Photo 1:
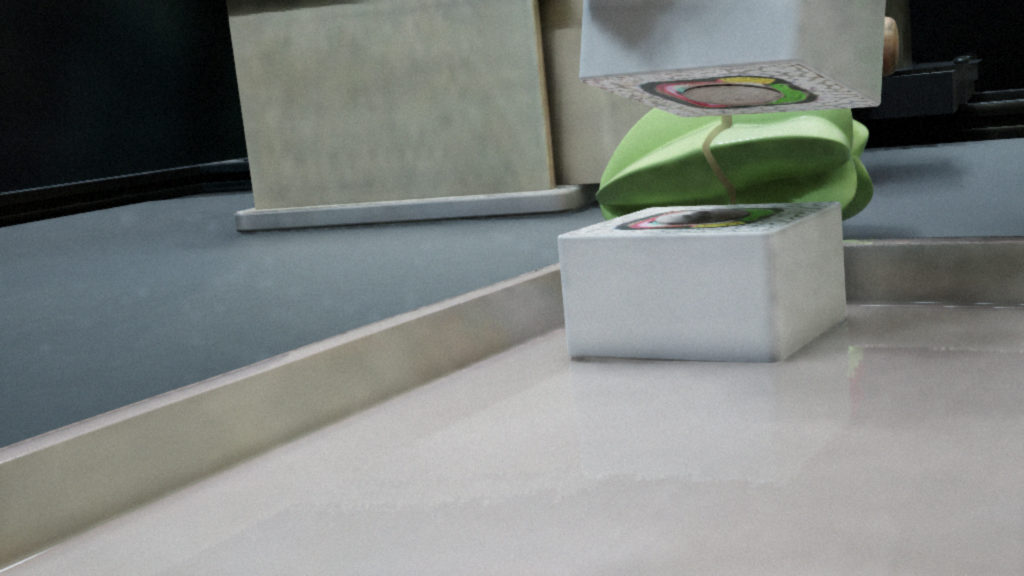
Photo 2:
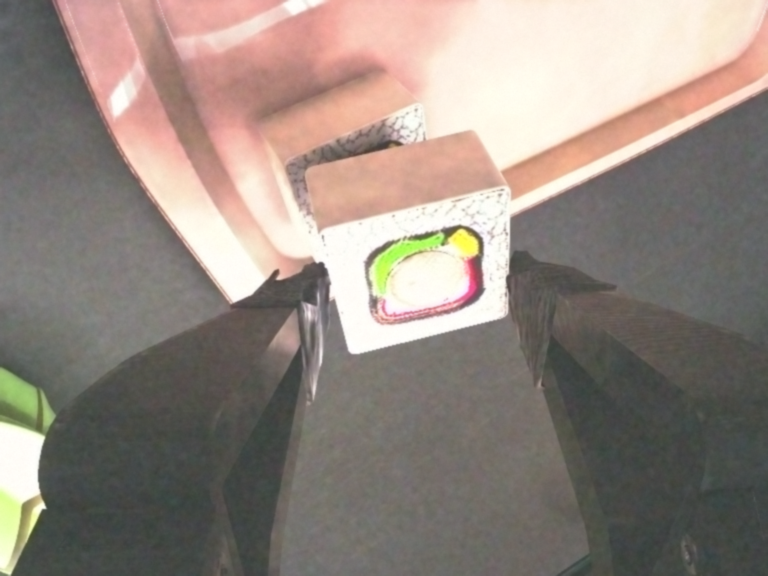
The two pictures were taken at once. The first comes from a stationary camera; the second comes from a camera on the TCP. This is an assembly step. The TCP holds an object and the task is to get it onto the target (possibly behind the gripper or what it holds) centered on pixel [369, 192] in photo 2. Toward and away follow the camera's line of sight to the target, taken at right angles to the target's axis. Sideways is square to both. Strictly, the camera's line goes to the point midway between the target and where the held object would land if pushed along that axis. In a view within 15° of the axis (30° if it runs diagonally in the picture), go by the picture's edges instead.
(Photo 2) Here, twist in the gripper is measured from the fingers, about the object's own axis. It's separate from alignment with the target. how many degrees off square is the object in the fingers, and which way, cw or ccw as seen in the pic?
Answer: 6.2° ccw
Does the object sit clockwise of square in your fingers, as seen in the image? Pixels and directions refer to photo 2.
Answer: No
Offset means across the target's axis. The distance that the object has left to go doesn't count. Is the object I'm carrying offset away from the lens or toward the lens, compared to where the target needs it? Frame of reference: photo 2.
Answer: It's offset toward the lens.
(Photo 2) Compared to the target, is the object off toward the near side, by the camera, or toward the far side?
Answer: Toward the near side, 6.3 mm.
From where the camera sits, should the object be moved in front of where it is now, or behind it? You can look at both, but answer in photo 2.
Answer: behind
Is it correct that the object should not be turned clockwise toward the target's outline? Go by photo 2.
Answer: Yes
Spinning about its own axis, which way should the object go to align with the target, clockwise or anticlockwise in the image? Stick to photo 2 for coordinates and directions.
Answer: It should go anticlockwise.
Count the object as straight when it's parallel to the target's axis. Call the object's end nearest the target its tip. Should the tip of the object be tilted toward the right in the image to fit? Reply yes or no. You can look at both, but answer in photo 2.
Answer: no
